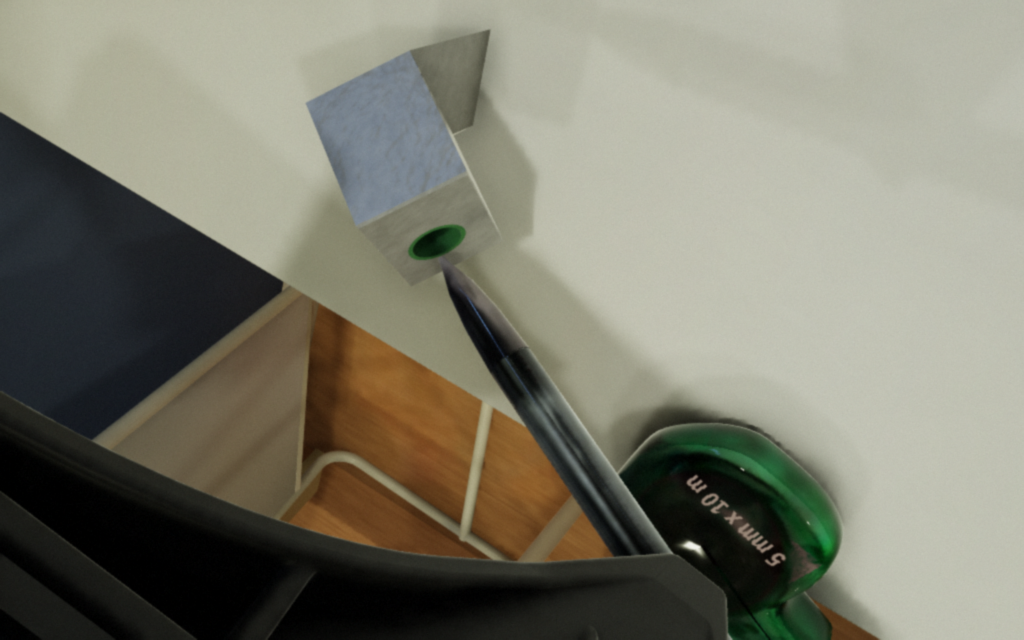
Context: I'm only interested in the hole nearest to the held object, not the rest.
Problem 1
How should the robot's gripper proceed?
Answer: Swing the held object's tail end 9 deg left, pivoting on its leading end. Move the held object 0.37 cm farther from the camera. Then guide it straight in.
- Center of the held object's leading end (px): (441, 258)
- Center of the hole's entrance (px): (437, 242)
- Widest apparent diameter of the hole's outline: 52 px
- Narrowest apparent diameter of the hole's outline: 24 px
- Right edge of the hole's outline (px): (461, 232)
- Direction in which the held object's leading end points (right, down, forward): [-0.54, -0.77, 0.34]
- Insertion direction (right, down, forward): [-0.40, -0.85, 0.34]
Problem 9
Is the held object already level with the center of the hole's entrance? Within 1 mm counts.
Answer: No
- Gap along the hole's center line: 0.54 cm
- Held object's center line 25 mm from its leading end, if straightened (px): (488, 365)
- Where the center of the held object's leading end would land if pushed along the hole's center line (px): (431, 236)
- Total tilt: 9 deg
